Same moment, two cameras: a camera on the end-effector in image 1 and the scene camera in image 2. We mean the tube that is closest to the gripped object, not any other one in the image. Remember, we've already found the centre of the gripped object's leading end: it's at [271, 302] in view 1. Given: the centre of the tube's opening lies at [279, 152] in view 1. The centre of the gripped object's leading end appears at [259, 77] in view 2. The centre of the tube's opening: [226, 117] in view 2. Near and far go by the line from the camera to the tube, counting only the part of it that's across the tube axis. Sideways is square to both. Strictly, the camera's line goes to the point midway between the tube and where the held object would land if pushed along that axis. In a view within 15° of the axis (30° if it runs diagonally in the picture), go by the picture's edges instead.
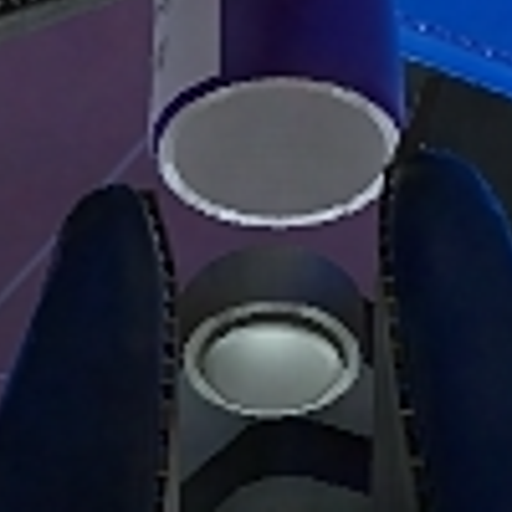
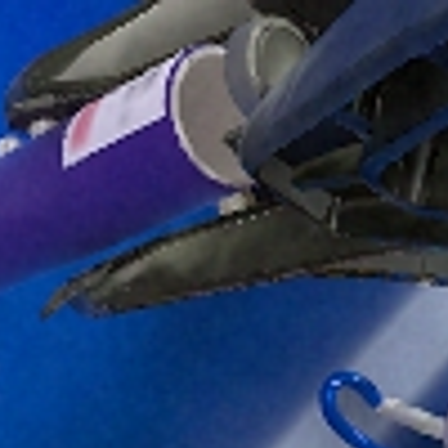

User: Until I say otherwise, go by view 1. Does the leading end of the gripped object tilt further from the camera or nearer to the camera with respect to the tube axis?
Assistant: Further
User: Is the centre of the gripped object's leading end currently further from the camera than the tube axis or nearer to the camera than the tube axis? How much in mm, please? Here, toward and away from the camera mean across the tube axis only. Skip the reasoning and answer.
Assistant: Further, 2 mm
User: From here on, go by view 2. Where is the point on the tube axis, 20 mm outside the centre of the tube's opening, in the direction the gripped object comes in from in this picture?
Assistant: [376, 38]
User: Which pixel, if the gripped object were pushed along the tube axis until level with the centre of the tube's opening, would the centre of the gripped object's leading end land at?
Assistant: [212, 103]
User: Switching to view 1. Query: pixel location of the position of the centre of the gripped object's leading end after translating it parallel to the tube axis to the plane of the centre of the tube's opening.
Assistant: [270, 172]
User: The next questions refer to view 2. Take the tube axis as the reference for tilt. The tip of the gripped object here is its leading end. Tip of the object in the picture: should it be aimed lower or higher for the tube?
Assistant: lower
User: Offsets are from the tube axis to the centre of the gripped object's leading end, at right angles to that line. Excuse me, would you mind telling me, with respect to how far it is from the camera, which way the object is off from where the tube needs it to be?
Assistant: Too near the camera
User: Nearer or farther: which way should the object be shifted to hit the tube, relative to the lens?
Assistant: Farther
